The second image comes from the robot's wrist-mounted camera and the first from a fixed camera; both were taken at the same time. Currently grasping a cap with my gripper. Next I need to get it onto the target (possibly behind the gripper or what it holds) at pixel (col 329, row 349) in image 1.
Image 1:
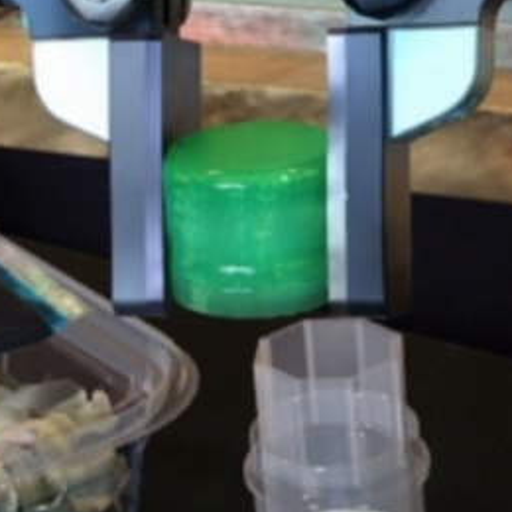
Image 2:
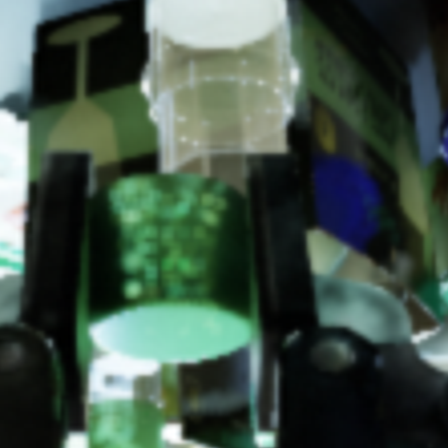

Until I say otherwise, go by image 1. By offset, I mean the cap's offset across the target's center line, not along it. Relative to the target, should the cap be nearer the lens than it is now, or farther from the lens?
Nearer
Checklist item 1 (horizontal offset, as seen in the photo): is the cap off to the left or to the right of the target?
Left
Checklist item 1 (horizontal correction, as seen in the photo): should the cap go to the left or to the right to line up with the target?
Right
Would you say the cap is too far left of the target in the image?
Yes
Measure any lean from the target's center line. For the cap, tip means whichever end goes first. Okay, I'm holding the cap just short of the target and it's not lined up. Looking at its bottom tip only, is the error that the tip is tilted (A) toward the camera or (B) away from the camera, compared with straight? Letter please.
A
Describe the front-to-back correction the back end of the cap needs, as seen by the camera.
Leaning toward the camera
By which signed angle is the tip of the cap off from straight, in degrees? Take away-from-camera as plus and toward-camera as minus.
-4°
